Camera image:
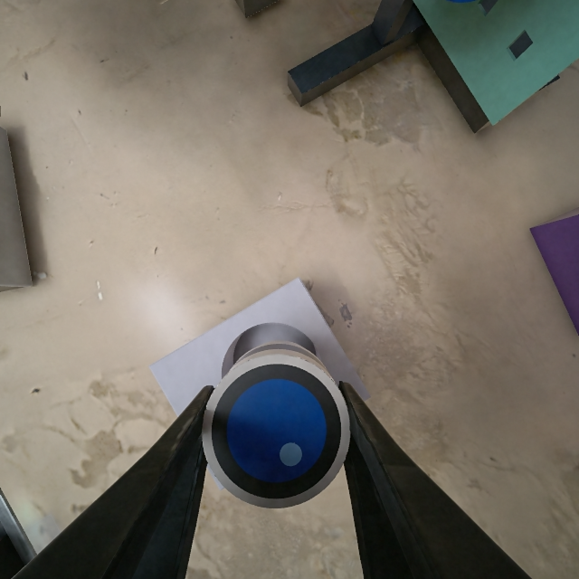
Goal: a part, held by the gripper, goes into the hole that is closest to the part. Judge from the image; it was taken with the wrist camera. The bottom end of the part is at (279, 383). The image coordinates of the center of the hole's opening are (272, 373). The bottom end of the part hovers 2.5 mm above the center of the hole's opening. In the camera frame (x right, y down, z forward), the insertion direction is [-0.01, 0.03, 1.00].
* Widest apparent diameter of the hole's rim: 103 px
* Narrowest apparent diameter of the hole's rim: 101 px
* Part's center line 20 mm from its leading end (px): (278, 398)
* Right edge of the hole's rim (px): (322, 379)
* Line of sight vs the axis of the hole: 20°
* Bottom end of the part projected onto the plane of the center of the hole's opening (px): (279, 381)
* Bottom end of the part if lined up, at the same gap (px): (272, 375)
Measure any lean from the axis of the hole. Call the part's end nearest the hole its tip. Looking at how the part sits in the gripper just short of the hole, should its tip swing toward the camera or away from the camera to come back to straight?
Its tip should swing 2° toward the camera.
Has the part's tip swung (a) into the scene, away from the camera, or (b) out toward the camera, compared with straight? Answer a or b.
a
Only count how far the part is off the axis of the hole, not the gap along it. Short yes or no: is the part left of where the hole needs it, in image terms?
No
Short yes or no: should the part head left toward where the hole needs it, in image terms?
Yes
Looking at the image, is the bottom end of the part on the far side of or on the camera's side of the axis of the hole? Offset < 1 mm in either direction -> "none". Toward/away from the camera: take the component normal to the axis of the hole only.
Far side
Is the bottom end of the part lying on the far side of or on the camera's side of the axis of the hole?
Far side
